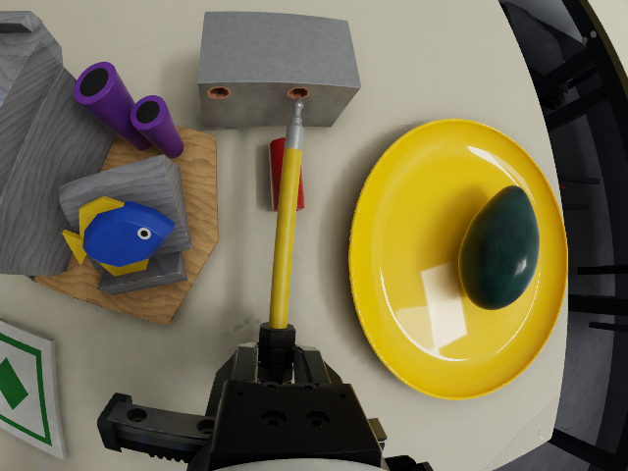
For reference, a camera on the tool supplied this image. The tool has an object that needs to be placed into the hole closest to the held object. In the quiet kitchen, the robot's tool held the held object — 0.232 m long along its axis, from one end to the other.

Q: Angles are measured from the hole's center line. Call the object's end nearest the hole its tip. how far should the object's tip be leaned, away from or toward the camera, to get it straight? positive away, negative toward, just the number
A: +3°

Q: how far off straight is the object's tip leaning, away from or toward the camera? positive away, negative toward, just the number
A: -3°

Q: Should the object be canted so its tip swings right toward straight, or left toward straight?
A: Left

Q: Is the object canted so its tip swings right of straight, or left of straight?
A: Right

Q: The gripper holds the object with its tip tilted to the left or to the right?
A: The tip is tilted to the right.
